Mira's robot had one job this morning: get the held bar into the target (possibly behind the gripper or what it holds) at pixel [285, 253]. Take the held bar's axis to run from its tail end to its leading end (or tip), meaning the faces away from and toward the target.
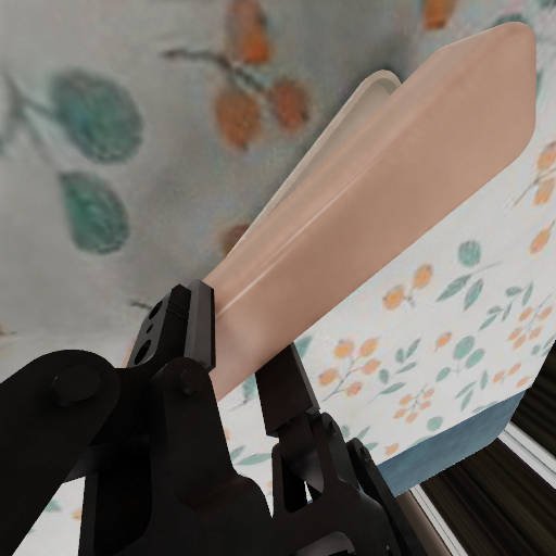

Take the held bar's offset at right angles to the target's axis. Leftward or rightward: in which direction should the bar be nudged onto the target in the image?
Rightward
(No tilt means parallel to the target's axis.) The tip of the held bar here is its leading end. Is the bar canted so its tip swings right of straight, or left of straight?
Right
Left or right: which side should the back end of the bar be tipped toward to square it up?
Right
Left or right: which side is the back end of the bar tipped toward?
Left
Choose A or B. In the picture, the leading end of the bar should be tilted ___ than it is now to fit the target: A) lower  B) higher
A
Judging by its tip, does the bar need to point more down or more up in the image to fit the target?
down
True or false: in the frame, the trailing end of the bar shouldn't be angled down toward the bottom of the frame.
True
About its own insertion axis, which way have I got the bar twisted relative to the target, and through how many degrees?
Clockwise, through 6 degrees.
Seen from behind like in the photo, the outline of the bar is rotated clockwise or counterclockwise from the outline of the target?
clockwise
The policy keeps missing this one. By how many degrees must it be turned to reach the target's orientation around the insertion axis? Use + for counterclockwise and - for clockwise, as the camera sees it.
6°
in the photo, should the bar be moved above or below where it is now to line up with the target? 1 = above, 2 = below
2
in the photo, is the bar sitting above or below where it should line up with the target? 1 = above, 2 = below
1
